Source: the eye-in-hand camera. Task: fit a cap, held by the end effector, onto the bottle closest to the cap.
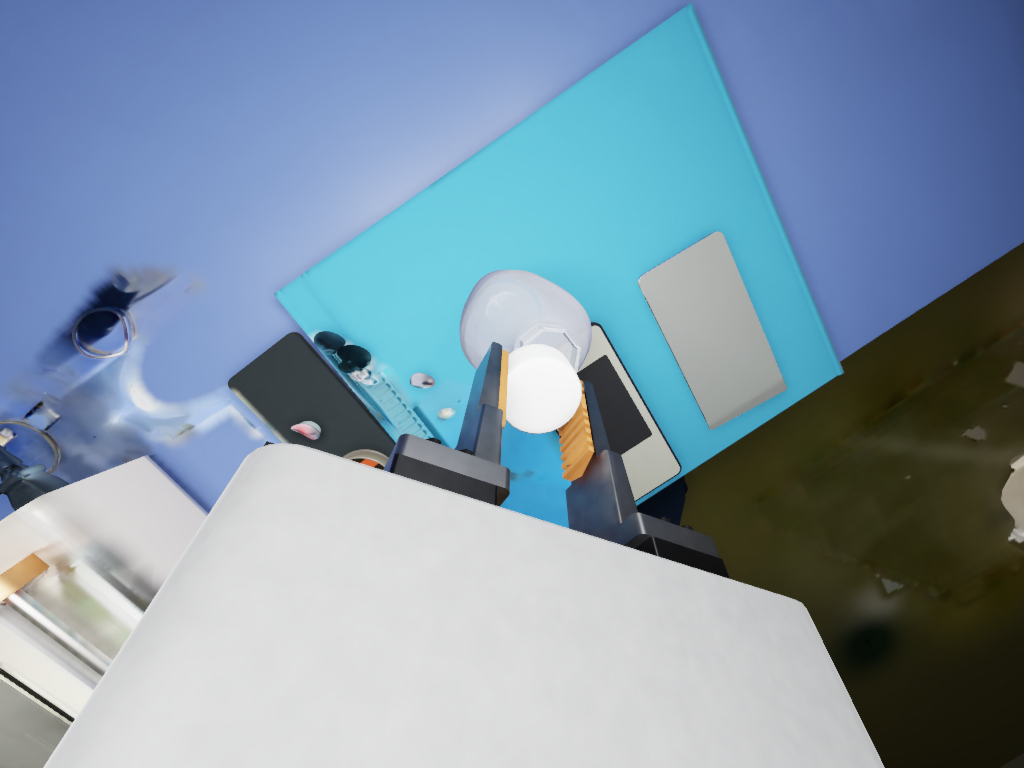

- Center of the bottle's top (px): [550, 357]
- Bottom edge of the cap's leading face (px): [532, 414]
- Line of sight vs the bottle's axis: 16.7°
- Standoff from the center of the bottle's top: 3.9 mm
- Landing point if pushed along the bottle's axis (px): [532, 377]
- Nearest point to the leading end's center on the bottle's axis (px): [552, 359]
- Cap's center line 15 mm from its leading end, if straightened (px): [541, 390]

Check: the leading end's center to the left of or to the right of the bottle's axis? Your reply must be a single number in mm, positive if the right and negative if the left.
-7.3

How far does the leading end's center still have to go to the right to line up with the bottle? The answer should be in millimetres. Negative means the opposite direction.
+7.3

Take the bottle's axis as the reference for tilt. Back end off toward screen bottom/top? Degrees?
Toward screen bottom, 9.6°

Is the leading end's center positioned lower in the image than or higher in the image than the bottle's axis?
Lower
